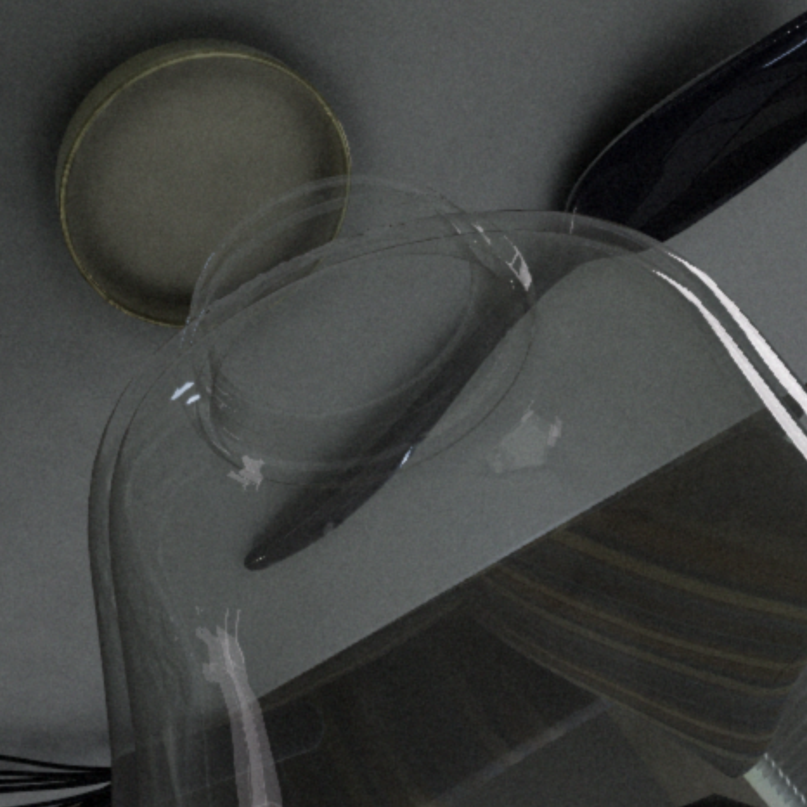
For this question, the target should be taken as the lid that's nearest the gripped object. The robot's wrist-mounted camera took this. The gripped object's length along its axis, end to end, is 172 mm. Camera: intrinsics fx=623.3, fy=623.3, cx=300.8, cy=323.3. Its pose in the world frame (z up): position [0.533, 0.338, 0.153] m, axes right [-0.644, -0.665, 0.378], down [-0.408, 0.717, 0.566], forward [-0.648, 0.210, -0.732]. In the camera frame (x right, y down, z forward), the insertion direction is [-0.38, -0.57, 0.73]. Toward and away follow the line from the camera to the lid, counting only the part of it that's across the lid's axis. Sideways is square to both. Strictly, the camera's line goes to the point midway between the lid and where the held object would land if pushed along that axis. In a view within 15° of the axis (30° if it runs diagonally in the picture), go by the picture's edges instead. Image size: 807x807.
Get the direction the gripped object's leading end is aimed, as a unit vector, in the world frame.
[-0.12, -0.14, -0.98]
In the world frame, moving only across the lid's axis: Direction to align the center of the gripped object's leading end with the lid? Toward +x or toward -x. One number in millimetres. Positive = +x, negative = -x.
+16
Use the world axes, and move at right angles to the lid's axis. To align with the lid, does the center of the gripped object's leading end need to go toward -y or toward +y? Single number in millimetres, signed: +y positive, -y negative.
+4
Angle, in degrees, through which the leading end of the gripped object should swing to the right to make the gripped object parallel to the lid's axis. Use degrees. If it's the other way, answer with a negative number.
-9.5
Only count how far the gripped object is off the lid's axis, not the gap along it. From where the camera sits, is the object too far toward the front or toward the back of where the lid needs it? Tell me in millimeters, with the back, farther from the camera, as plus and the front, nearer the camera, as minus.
+14 mm
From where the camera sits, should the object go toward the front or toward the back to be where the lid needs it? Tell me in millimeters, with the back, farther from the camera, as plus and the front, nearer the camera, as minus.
-14 mm
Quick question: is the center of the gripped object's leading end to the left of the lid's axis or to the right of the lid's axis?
Right
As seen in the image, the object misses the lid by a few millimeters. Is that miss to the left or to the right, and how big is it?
To the right, 8 mm
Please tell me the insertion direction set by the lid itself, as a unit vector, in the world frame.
[0.00, 0.00, -1.00]
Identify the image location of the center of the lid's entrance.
(217, 208)
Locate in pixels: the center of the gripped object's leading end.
(340, 311)
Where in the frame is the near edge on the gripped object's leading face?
(266, 198)
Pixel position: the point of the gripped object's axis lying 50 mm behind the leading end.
(434, 533)
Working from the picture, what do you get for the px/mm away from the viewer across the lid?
4.0
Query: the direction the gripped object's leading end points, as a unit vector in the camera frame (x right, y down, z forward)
[-0.20, -0.61, 0.77]
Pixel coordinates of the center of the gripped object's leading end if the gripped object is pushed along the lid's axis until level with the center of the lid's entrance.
(278, 230)
